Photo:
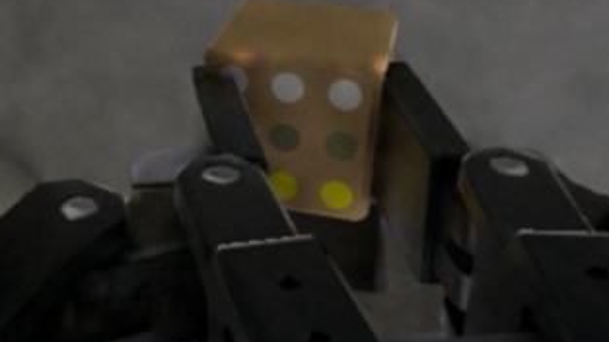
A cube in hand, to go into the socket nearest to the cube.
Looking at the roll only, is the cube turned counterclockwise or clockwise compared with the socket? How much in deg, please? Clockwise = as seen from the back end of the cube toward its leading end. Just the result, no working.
Clockwise, 8°

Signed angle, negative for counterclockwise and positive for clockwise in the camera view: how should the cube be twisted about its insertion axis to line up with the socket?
-8°

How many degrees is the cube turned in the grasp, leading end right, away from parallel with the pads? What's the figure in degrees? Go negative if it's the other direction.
0

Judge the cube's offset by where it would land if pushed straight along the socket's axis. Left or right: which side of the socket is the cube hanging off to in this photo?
left

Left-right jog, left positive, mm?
-1.8 mm

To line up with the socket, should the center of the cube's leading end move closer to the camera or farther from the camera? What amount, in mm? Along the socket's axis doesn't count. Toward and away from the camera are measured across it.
Farther, 2.3 mm

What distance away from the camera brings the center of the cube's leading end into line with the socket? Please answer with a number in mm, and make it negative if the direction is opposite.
2.3

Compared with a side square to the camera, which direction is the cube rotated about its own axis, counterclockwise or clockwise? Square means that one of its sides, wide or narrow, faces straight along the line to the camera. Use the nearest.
Clockwise
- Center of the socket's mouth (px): (301, 237)
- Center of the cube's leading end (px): (296, 172)
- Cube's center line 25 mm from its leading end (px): (303, 49)
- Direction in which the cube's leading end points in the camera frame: [0.01, 0.92, 0.40]

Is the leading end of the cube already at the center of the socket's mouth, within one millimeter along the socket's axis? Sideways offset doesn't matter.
No
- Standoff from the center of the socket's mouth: 15.6 mm
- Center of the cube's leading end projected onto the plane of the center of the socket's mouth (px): (292, 243)
